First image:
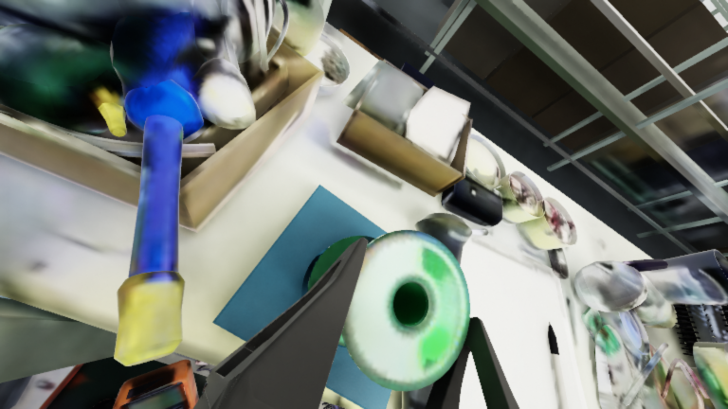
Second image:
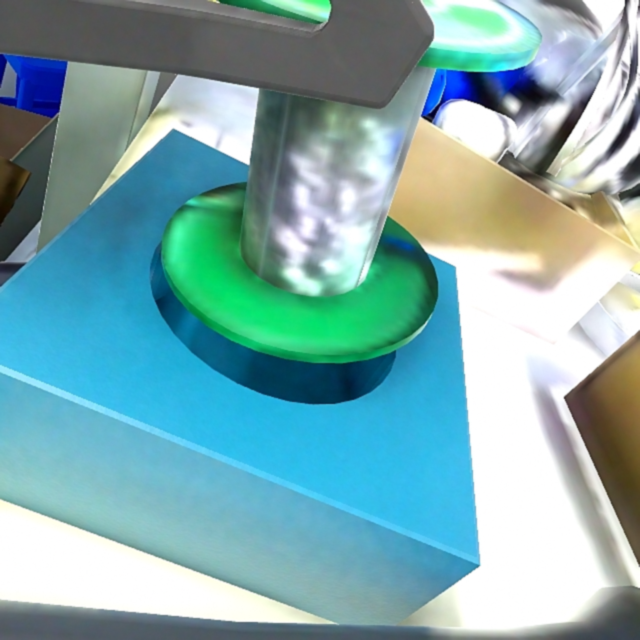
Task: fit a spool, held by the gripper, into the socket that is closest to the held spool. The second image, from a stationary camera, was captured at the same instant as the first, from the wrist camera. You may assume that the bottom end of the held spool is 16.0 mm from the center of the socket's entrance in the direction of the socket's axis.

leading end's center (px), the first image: (360, 288)
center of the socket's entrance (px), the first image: (351, 290)
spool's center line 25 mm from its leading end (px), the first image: (373, 292)
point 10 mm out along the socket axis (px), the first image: (356, 289)
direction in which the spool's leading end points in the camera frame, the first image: [-0.38, 0.20, 0.90]
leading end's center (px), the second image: (303, 261)
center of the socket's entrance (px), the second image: (282, 297)
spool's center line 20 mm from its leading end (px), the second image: (316, 202)
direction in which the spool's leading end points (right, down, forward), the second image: [-0.20, 0.72, 0.66]
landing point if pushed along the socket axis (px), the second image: (283, 299)
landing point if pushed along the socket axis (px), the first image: (352, 290)
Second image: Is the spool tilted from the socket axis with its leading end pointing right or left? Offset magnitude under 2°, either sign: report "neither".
right
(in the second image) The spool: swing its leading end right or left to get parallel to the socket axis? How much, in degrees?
12° left
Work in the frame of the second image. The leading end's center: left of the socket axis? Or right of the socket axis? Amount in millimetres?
0.6 mm right
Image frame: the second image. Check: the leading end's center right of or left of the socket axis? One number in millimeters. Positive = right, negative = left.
+0.6
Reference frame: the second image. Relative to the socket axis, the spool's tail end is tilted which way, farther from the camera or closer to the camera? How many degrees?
4° closer
